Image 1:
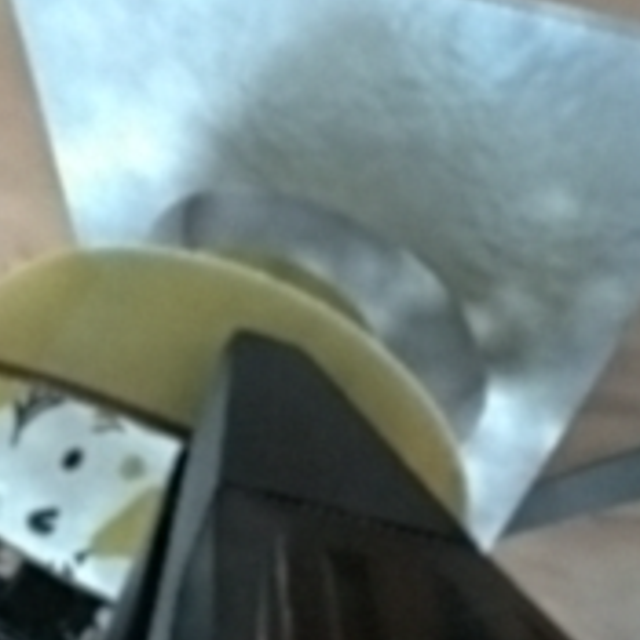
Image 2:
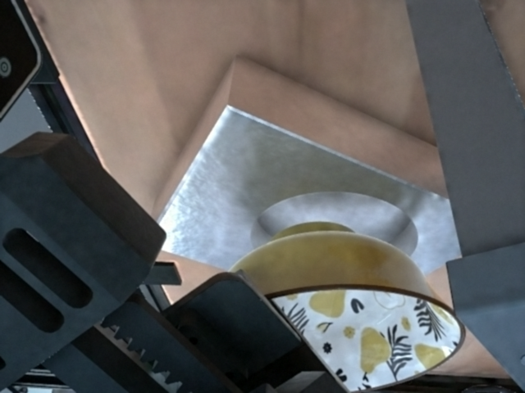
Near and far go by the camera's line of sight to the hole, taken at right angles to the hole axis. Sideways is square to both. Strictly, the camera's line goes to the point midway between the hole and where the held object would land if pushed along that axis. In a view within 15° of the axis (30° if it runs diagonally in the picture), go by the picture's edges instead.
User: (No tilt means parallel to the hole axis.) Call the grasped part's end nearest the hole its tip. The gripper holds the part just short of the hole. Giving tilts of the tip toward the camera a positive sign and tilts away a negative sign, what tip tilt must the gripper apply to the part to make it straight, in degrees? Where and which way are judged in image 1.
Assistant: -3°
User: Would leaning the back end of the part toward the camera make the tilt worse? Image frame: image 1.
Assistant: No
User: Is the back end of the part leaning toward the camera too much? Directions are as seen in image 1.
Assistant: No
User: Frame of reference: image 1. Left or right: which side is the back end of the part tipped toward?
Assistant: Right
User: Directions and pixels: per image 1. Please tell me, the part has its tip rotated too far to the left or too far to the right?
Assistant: Too far to the left.
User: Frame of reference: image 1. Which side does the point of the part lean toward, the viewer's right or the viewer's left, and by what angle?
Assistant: The viewer's left, 6°
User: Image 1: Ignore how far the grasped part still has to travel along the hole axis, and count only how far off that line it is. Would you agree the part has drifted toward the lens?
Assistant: Yes
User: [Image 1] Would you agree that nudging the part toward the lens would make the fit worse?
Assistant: Yes
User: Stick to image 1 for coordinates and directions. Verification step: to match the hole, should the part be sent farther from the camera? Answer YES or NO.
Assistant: YES
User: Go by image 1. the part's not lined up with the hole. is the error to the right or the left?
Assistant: to the left
